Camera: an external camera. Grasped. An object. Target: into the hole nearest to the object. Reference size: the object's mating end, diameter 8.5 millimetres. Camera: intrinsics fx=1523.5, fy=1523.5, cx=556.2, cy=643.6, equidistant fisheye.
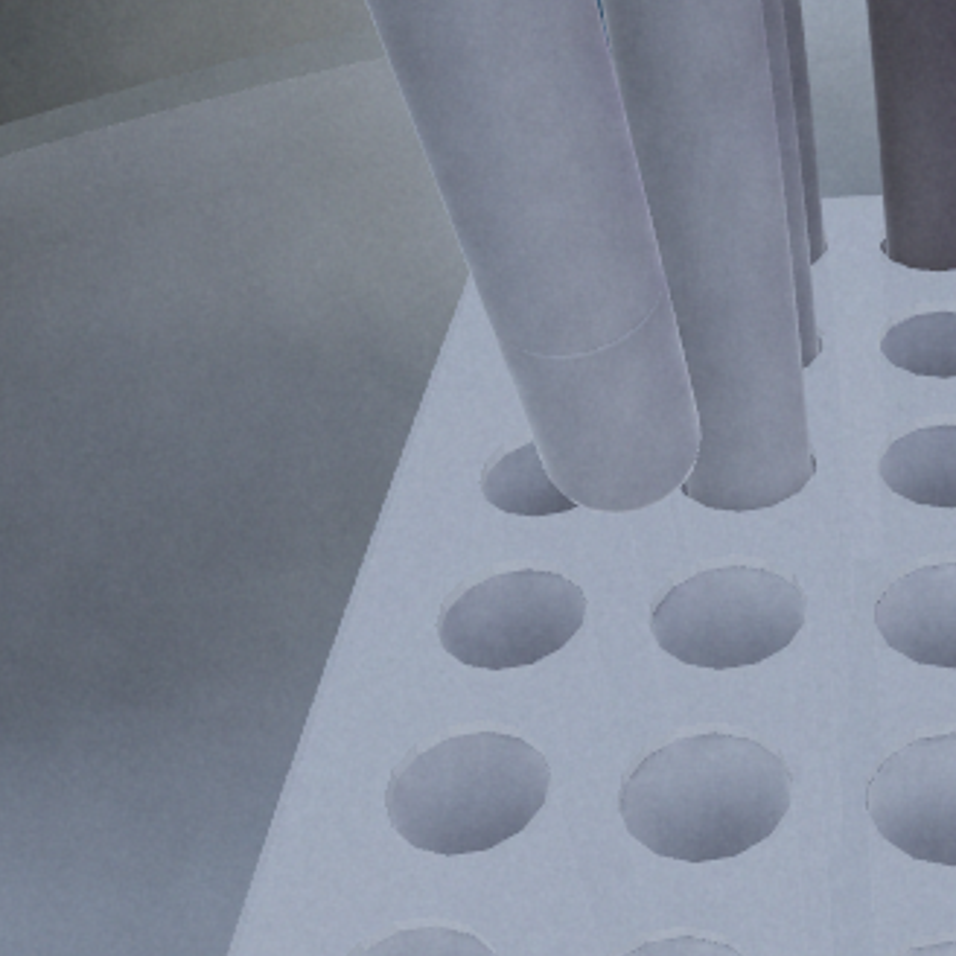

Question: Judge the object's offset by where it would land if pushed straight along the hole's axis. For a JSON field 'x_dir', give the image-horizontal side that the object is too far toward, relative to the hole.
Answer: left
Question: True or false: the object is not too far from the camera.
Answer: True
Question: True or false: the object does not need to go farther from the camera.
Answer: False
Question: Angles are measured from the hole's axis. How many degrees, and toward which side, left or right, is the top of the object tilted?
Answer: 3 degrees, left
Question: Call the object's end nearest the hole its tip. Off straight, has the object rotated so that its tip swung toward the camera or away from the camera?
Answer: Away from the camera
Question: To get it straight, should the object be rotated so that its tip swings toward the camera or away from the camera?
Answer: Toward the camera
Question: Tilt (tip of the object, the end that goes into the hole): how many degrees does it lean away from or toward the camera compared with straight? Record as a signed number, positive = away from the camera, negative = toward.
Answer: 12°
